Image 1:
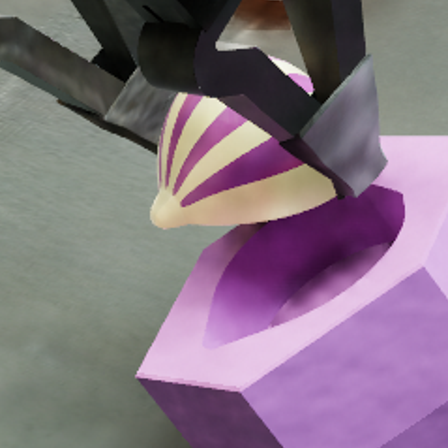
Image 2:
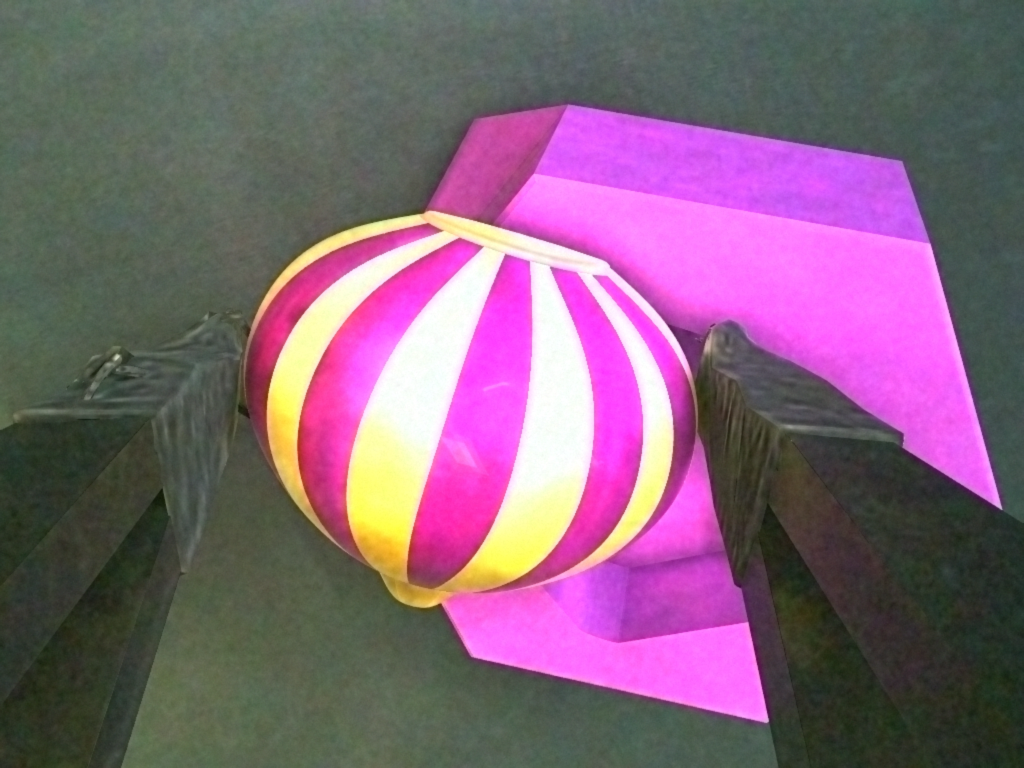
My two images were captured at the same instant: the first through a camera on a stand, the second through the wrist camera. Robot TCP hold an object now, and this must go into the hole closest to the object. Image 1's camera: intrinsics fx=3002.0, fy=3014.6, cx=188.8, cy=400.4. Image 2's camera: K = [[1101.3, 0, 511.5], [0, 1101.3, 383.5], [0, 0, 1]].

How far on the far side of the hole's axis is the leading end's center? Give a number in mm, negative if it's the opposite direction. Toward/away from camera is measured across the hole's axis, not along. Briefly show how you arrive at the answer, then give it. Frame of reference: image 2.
Image 2: leading end at (471, 396), hole at (664, 485)
Image 1: leading end at (261, 181), hole at (304, 256)
Let g be the gap along the axis, d the offset away from image 2's camera, and s the offset to the right in image 2
s ≈ -27.8 mm
In image 2 it looks -8.0 mm out along the axis: 0.58 g + 0.8 d + 0.13 s = -8.0
In image 1 it looks 19.9 mm out along the axis: 0.93 g - 0.12 d - 0.35 s = 19.9
Solving: g = 9.4 mm, d = -12.3 mm
Answer: -12.3

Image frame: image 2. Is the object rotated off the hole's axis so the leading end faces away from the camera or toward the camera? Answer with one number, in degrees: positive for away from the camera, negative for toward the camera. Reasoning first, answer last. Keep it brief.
If it were straight, the object would be seen about 34° from end-on
It's seen about 17° from end-on
Its rear end leans 34 - 17 = 17° toward the camera, so its leading end points away from the camera
Answer: 17

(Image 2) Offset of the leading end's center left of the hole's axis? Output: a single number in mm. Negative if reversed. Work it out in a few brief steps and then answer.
Leading end at (471, 396), hole at (664, 485)
Gap along the axis ≈ 9.3 mm
Pushed straight in, it lands at (486, 361)
Its miss has a component of 203.4 px left
Scale that way ≈ 7.31 px/mm
Offset = 203.4 / 7.31 = 27.8 mm
Answer: 27.8
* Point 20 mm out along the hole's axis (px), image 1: (254, 189)
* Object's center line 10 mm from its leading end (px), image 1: (250, 143)
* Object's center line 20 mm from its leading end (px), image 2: (470, 448)
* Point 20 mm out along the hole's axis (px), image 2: (653, 578)
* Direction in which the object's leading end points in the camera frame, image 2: [-0.03, -0.27, 0.96]
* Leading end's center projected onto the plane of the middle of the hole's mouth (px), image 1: (284, 211)
